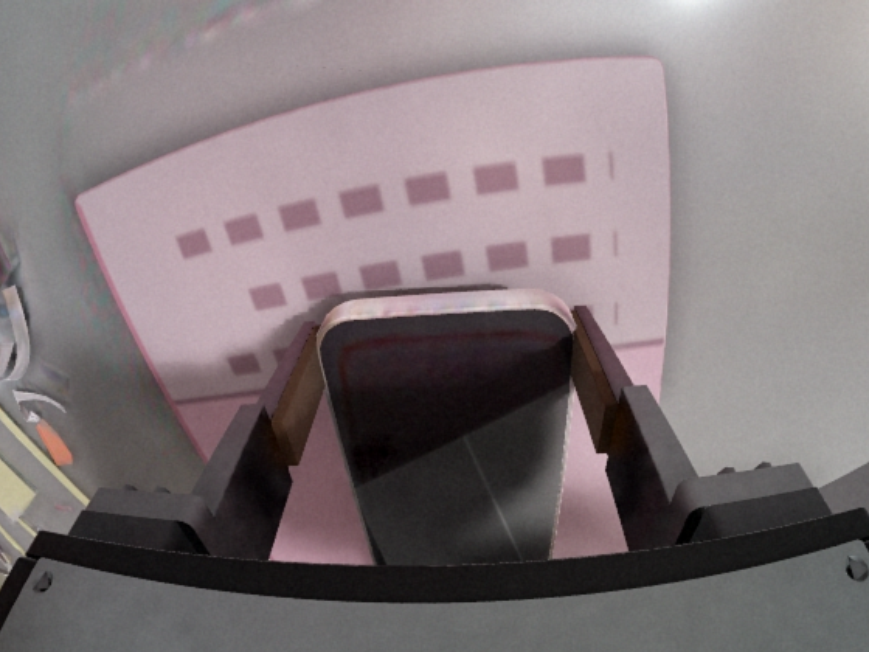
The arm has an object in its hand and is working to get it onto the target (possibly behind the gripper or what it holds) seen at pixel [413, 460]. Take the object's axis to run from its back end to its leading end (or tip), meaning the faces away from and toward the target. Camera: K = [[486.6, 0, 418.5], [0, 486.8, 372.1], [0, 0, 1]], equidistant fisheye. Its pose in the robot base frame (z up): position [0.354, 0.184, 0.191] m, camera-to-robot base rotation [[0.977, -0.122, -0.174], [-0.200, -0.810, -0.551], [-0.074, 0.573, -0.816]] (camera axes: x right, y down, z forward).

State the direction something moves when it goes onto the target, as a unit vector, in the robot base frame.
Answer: [0.00, 0.00, -1.00]

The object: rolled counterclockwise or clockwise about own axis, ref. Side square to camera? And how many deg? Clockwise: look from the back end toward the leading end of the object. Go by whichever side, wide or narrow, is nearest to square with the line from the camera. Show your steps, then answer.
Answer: Across its leading end, its midline runs from (362, 488) to (555, 481)
Square to the camera, that would run from (362, 485) to (554, 485)
So it's rolled about 3° counterclockwise
Final answer: Counterclockwise, 3°

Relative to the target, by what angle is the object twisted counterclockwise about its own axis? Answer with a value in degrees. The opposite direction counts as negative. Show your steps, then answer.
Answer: Across its leading end, its midline runs from (362, 488) to (555, 481)
Matched to the target, that would run from (364, 494) to (555, 475)
So it's rolled about 5° clockwise
Final answer: -5

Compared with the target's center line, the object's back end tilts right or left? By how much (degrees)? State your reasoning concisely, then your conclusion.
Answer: Leading end at (458, 486)
10 mm back along its center line: (458, 506)
If it were straight, that would be at (457, 506)
The difference has a component of 0.3 px right
At about 2.7 px/mm, that's 0.3 / 2.7 = 0.1 mm
Its back end leans asin(0.1 / 10) = 1° that way, so its leading end points left
Final answer: Right, 1°

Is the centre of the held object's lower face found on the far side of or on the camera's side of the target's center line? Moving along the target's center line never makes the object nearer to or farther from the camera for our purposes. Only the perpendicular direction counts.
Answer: Camera's side

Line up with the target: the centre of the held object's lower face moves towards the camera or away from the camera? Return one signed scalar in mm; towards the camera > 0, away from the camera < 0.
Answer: -9.3

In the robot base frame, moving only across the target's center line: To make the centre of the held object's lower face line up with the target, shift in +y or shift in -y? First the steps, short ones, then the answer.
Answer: Move right ≈ -18.8 mm, along [0.97, -0.22, 0.00]
Move away from the camera ≈ 9.3 mm, along [-0.22, -0.97, 0.00]
y: -18.8 × -0.22 + 9.3 × -0.97 = -4.9 mm
Final answer: -y

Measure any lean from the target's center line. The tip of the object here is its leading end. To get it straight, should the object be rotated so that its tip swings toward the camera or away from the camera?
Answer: Toward the camera

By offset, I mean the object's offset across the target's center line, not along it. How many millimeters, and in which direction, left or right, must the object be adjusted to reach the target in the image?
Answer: 18.8 mm, left

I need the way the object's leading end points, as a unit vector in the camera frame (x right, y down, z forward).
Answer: [0.06, -0.55, 0.83]

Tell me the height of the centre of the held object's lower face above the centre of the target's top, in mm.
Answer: 21.4 mm

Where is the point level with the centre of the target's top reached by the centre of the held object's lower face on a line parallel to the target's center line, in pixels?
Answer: (459, 448)

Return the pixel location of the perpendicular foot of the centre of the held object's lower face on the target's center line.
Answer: (409, 498)
